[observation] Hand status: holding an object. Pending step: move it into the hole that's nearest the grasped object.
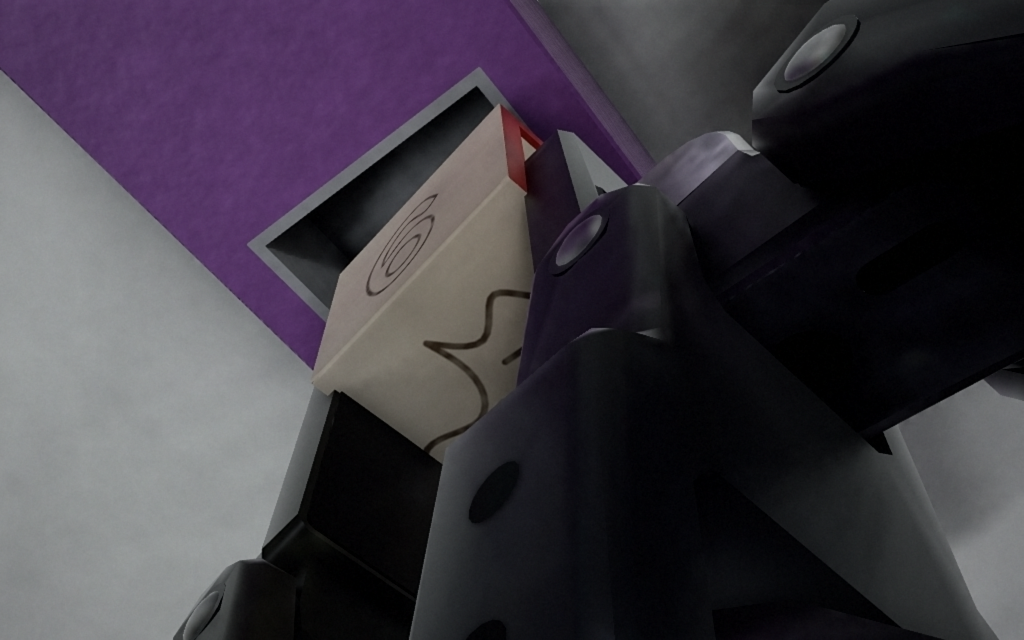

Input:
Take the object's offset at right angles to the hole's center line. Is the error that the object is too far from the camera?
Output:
No
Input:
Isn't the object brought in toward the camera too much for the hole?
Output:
Yes
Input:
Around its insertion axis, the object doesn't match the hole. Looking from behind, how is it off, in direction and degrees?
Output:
Counter-clockwise by 10°
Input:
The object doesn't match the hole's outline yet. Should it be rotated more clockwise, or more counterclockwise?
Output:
It should be rotated more clockwise.
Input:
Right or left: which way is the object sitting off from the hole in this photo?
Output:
right
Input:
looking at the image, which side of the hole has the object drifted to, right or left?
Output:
right
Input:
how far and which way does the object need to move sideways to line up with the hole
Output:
6.7 mm left
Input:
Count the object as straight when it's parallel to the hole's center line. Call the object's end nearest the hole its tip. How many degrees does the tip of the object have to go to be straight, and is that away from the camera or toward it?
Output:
6°, toward the camera
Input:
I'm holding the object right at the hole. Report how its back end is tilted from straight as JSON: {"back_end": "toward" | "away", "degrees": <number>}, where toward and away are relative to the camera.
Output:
{"back_end": "toward", "degrees": 6}
